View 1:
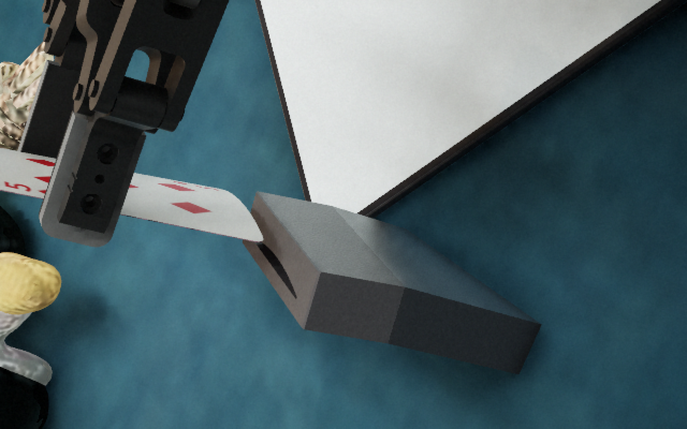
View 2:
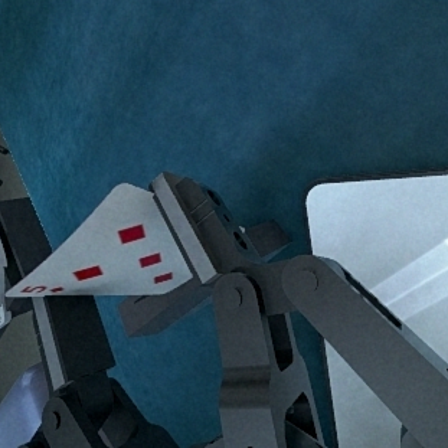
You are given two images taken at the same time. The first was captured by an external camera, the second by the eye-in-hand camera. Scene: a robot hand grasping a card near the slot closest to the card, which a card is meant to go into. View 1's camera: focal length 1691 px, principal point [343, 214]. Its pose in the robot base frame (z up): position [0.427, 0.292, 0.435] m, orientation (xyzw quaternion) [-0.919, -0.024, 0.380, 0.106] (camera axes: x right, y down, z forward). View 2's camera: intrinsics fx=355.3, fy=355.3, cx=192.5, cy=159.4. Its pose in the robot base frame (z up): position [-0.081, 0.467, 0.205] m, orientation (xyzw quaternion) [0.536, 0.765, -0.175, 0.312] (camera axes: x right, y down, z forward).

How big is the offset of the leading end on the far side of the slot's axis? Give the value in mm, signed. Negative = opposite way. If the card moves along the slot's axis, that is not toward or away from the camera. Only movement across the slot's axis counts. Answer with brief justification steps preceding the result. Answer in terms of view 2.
View 2: leading end at [204, 265], slot at [171, 276]
View 1: leading end at [245, 211], slot at [275, 262]
Let g be the gap along the axis, d the offset away from view 2's camera, and s the offset downward in view 2
s ≈ -7.3 mm
In view 2 it looks -15.3 mm out along the axis: 0.56 g + 0.83 d + 0.03 s = -15.3
In view 1 it looks 12.6 mm out along the axis: 0.95 g - 0.18 d - 0.26 s = 12.6
Solving: g = 6.9 mm, d = -22.8 mm
So: -22.8
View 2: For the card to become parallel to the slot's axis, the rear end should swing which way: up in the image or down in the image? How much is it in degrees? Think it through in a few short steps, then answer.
Leading end at [204, 265]
50 mm back along its center line: [138, 256]
If it were straight, that would be at [139, 255]
The difference has a component of 1.0 px down in the image
At about 2.78 px/mm, that's 1.0 / 2.78 = 0.4 mm
Its rear end leans asin(0.4 / 50) = 0° that way
So: 0 deg
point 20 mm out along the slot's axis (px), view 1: [215, 251]
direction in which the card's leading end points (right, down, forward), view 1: [0.92, 0.18, 0.36]
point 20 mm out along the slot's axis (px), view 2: [148, 274]
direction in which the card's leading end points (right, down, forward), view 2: [0.52, 0.31, 0.80]
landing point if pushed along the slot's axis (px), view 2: [211, 266]
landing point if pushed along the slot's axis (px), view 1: [265, 215]
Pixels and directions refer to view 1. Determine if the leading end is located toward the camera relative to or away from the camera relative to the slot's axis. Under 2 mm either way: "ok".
away
